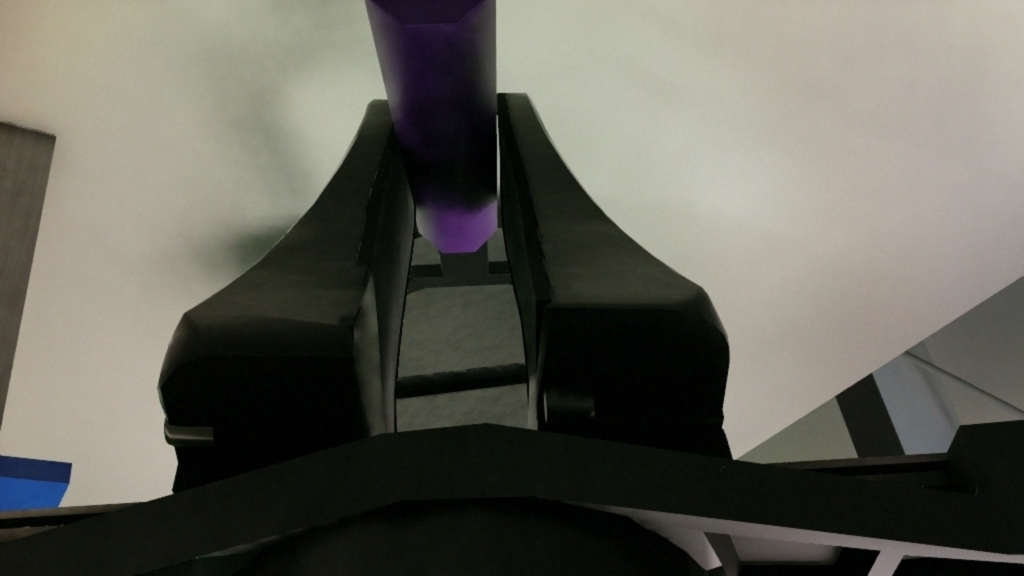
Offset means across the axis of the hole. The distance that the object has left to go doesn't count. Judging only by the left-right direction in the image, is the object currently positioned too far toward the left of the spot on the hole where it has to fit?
Yes
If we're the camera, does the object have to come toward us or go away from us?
toward us
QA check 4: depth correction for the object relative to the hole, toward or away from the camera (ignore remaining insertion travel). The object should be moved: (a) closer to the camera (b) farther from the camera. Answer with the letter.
a
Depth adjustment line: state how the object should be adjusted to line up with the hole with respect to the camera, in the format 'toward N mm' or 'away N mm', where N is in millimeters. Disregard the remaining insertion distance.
toward 12.9 mm
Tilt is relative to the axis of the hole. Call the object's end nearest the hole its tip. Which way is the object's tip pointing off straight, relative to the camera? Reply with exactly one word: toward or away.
away
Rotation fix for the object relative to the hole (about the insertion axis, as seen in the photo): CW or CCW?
CCW
